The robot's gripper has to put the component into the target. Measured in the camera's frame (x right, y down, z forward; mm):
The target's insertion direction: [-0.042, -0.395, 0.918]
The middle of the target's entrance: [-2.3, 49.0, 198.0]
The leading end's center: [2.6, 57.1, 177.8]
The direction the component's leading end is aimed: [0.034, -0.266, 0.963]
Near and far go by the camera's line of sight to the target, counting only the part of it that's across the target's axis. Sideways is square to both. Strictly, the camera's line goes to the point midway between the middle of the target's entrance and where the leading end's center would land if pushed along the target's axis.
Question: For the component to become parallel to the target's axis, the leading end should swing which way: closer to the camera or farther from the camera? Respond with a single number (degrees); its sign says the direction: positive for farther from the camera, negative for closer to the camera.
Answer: -8

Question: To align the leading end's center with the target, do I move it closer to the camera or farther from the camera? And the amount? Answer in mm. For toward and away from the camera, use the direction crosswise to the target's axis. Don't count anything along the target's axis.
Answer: farther, 0.3 mm

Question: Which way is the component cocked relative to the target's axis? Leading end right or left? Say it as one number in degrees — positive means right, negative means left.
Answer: 4

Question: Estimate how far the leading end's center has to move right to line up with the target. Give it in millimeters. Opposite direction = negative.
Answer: -4.0
